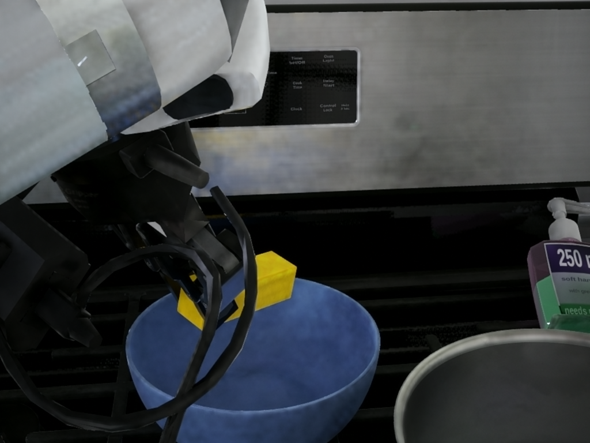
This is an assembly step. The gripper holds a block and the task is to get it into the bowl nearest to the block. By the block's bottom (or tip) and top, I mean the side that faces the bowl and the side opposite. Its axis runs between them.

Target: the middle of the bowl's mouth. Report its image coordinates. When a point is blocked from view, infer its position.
(253, 334)

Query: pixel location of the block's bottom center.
(236, 304)

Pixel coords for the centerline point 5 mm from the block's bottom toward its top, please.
(237, 298)

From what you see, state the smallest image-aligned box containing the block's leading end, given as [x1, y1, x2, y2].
[176, 281, 291, 331]

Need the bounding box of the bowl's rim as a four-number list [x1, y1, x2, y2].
[129, 276, 376, 413]

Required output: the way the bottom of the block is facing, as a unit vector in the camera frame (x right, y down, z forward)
[-0.18, 0.89, 0.42]

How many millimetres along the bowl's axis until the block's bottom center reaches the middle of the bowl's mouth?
18.4 mm

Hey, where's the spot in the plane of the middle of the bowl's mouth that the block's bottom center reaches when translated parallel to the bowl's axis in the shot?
(236, 327)

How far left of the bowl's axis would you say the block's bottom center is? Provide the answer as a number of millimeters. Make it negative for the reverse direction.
11.6

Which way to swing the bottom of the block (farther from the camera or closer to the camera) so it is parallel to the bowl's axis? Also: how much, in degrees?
1° closer

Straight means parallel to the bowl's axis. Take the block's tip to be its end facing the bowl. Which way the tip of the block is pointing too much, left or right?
It points too much to the left.

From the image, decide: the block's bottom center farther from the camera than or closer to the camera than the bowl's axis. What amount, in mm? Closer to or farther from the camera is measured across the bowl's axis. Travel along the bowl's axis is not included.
9.1 mm farther

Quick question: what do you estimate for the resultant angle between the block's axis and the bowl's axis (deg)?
10
